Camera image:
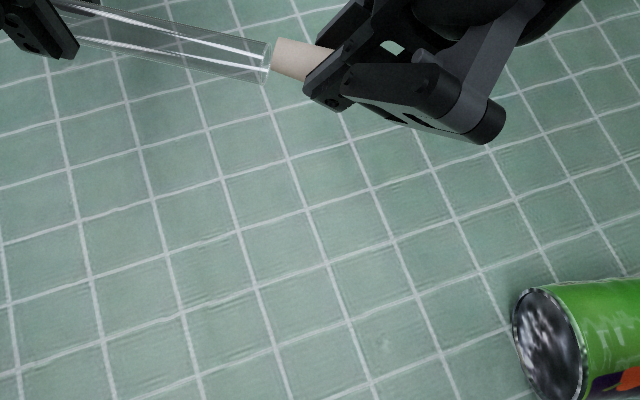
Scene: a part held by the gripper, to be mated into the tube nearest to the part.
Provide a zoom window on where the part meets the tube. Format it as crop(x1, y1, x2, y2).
crop(240, 0, 350, 110)
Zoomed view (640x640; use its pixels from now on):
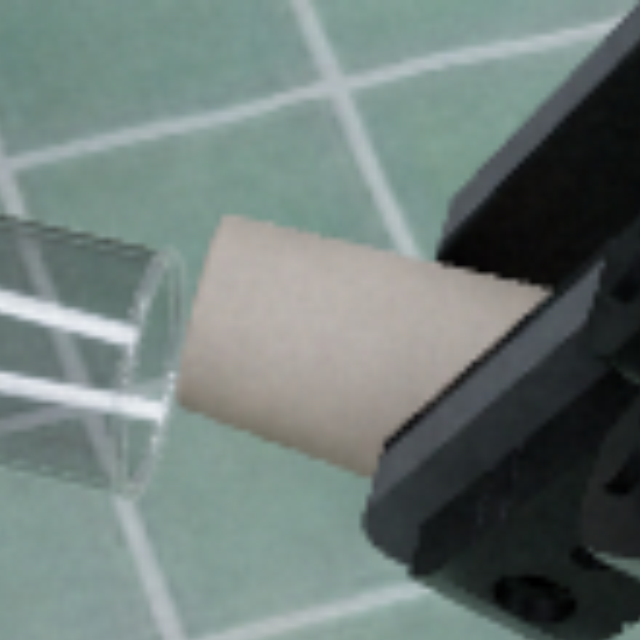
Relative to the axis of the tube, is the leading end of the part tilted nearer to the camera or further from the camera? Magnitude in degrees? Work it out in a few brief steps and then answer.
If it were straight, the part would be seen about 80° from end-on
It's seen about 86° from end-on
Its tail end leans 86 - 80 = 6° further from the camera, so its leading end points nearer to the camera
Final answer: 6° nearer
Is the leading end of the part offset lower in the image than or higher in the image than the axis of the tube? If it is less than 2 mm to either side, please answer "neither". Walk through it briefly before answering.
Leading end at (198, 310), tube at (157, 378)
Gap along the axis ≈ 1.7 mm
Pushed straight in, it lands at (178, 305)
Its miss has a component of 75.6 px toward the top of the picture
Scale that way ≈ 13.02 px/mm
Offset = 75.6 / 13.02 = 5.8 mm
Final answer: higher
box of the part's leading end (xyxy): [173, 211, 224, 406]
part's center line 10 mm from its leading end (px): (319, 347)
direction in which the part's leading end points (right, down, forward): [-0.96, -0.26, -0.11]
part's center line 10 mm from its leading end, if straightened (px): (320, 337)
